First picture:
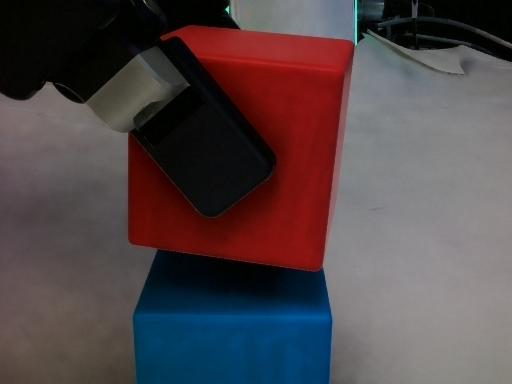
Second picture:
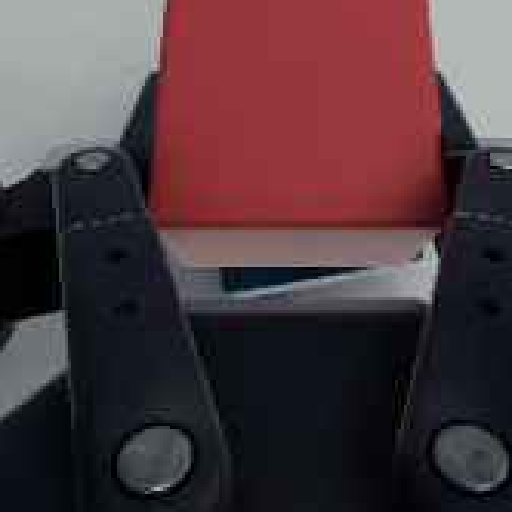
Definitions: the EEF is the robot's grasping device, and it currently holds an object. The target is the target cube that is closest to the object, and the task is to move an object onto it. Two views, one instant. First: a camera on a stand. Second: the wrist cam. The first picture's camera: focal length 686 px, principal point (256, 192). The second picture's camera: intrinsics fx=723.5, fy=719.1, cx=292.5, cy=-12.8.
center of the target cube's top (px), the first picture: (236, 272)
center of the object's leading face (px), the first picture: (241, 222)
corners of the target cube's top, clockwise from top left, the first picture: (160, 236), (319, 238), (333, 317), (130, 314)
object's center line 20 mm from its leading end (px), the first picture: (246, 154)
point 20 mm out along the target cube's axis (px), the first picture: (235, 205)
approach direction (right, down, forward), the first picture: [-0.01, 0.95, 0.32]
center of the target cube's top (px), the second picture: (307, 172)
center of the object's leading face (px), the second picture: (294, 157)
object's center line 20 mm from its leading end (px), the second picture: (295, 132)
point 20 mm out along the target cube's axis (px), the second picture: (307, 156)
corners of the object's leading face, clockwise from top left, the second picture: (196, 61), (393, 62), (407, 267), (182, 267)
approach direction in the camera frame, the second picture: [0.01, 0.42, 0.91]
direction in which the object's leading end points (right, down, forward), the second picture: [-0.01, 0.48, 0.88]
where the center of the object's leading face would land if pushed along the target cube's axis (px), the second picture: (295, 168)
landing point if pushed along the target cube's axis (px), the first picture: (241, 267)
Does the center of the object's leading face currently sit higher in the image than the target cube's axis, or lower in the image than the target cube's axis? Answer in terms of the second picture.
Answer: higher
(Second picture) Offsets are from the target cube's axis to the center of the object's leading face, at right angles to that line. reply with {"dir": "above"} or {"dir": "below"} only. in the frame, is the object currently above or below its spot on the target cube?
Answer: {"dir": "above"}
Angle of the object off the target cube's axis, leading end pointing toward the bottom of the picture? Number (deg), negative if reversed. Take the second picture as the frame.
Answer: +4
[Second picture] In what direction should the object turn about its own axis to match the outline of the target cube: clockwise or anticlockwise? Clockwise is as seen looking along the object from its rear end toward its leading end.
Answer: anticlockwise
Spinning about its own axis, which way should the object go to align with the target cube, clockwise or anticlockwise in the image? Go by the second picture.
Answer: It should go anticlockwise.
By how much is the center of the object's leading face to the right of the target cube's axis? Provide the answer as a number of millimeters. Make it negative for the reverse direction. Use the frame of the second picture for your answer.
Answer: -3
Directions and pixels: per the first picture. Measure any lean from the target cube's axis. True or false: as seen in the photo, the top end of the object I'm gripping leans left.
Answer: False
